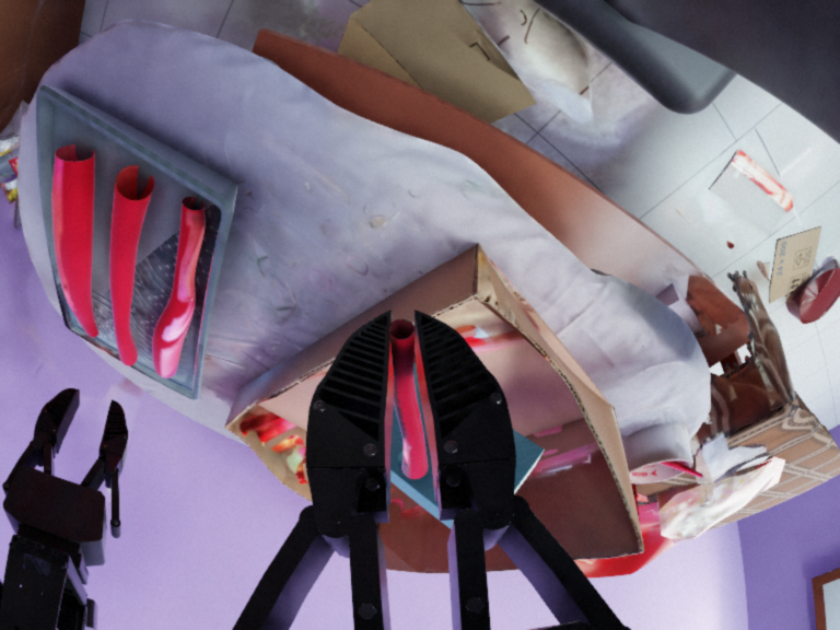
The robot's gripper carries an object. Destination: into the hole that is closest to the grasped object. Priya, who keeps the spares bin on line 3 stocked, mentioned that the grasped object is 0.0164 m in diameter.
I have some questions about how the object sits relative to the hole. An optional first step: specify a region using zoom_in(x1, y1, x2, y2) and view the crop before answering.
zoom_in(360, 410, 470, 520)
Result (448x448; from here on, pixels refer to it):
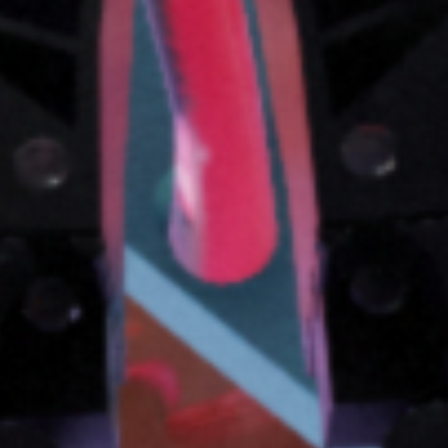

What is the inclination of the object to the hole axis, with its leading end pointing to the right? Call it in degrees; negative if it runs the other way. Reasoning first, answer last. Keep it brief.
Leading end at (223, 234)
50 mm back along its center line: (207, 95)
If it were straight, that would be at (204, 94)
The difference has a component of 2.7 px to the right
At about 7.86 px/mm, that's 2.7 / 7.86 = 0.3 mm
Its back end leans asin(0.3 / 50) = 0° that way
=> 0

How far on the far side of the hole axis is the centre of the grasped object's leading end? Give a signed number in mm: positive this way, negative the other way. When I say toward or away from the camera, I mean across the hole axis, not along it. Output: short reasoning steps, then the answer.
Leading end at (223, 234), hole at (209, 205)
Gap along the axis ≈ 10.7 mm
Pushed straight in, it lands at (226, 257)
Its miss has a component of 54.5 px nearer to the camera
Scale that way ≈ 5.75 px/mm
Offset = 54.5 / 5.75 = 9.5 mm
=> -9.5

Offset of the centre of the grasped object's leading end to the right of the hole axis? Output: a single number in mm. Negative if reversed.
1.5
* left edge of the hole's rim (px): (153, 212)
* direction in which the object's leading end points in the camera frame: [0.03, 0.67, 0.74]
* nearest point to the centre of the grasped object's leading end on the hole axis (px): (205, 179)
